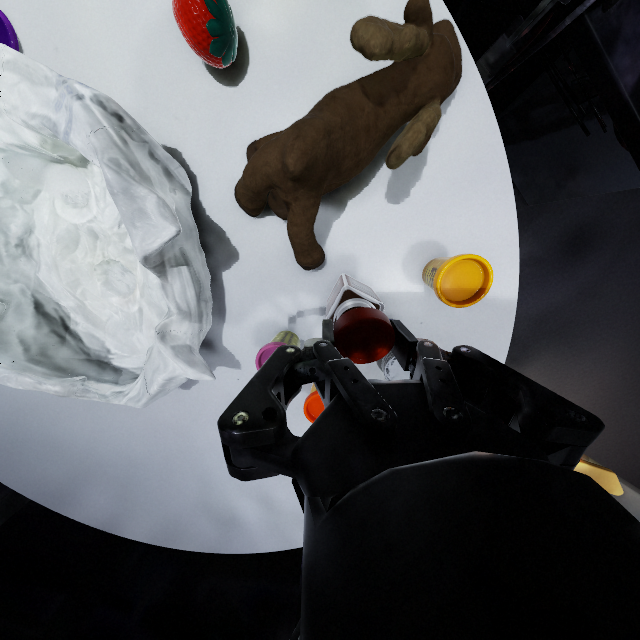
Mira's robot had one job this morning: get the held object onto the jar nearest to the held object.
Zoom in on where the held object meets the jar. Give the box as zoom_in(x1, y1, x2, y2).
zoom_in(310, 270, 410, 370)
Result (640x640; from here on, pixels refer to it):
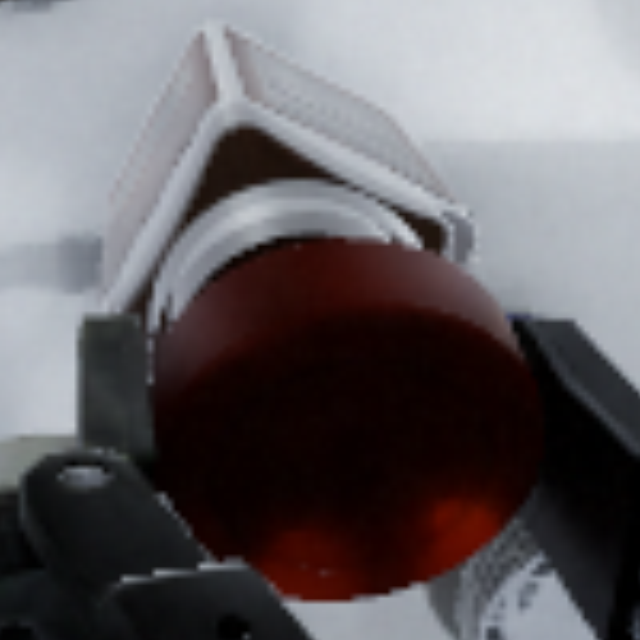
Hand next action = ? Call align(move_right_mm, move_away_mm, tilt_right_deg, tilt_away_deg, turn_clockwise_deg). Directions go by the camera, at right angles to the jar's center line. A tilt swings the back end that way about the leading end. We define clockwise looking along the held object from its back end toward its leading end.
align(-1.6, -1.5, 1, -16, 0)
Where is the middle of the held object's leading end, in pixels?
[328, 392]
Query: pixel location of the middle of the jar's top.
[305, 361]
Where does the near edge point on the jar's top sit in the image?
[263, 218]
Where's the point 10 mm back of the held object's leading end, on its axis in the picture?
[343, 448]
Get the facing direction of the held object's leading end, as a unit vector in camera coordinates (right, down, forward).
[-0.02, -0.59, 0.81]
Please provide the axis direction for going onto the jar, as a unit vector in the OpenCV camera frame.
[0.06, -0.34, 0.94]
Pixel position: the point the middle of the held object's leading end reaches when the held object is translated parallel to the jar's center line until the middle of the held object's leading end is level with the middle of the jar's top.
[321, 368]
